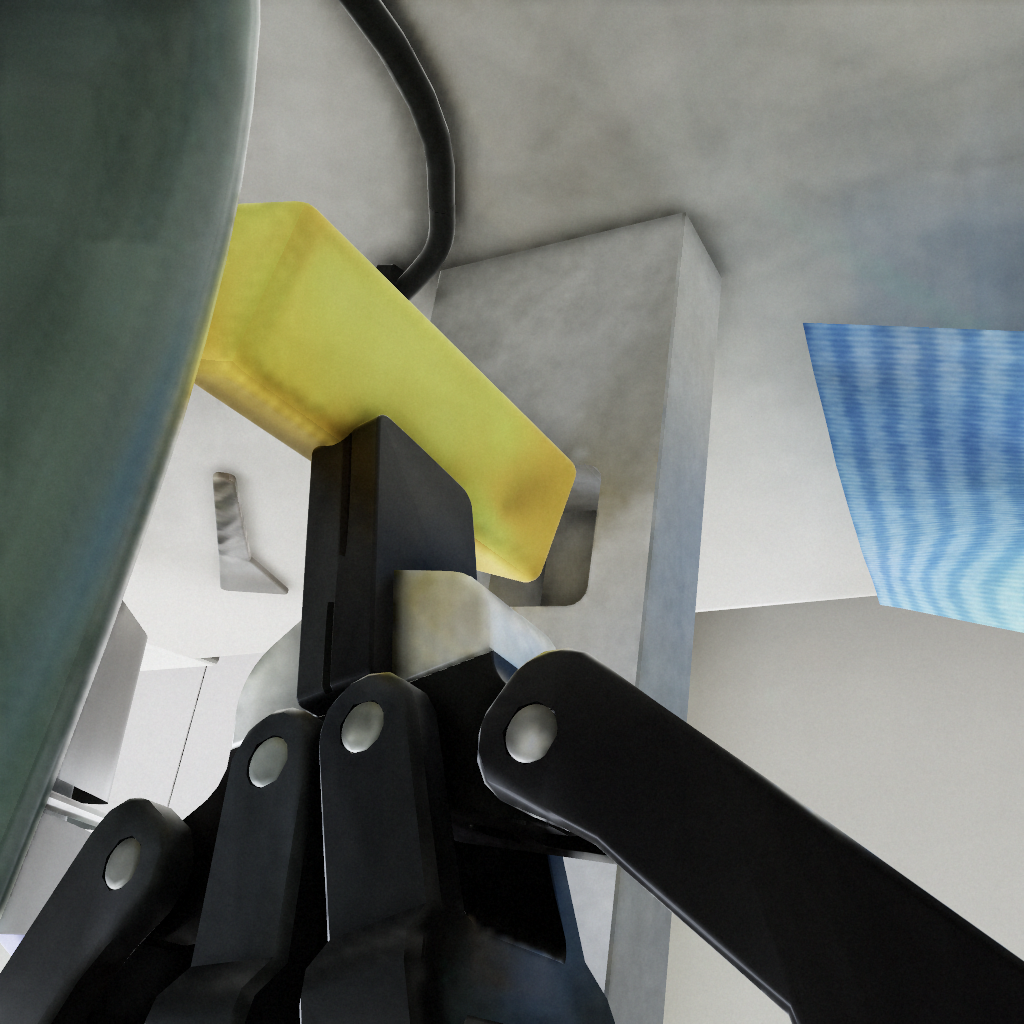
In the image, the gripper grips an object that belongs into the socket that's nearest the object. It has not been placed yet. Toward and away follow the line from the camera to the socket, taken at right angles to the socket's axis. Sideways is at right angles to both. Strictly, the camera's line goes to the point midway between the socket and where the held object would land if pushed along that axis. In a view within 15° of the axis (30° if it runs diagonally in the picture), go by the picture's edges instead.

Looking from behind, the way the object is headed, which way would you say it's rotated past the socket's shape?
Clockwise.
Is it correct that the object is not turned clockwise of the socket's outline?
No
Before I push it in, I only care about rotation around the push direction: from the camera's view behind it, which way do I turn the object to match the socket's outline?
Counterclockwise
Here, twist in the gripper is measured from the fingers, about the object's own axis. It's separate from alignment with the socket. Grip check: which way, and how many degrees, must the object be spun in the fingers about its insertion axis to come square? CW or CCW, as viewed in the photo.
CCW 32°
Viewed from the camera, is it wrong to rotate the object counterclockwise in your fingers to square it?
No
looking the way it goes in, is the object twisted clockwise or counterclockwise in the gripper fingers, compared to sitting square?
clockwise
